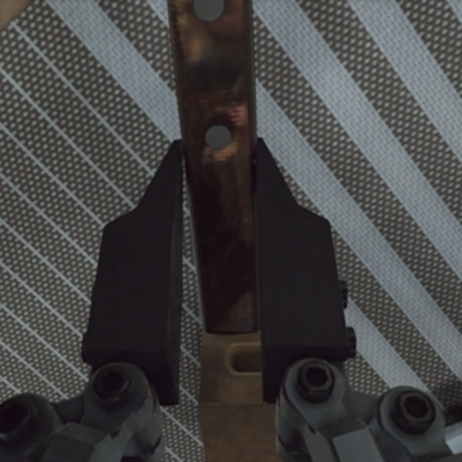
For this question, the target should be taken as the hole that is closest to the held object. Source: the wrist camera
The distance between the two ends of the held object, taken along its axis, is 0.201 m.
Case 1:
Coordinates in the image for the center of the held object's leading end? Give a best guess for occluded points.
(232, 325)
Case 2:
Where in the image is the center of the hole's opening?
(260, 358)
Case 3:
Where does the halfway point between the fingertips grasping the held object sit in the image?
(221, 142)
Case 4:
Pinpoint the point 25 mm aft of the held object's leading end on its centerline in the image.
(228, 260)
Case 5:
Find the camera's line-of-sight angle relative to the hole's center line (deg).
40
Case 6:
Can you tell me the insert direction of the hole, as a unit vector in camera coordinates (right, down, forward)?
[0.04, 0.80, 0.60]
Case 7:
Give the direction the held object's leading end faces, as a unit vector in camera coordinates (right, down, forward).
[0.05, 0.80, 0.60]
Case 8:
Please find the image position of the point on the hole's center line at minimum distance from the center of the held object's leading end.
(260, 327)
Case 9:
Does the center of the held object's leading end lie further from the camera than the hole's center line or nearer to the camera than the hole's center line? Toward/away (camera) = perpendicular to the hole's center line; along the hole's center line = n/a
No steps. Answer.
further
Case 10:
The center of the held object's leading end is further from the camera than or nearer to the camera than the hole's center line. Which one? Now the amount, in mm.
1 mm further
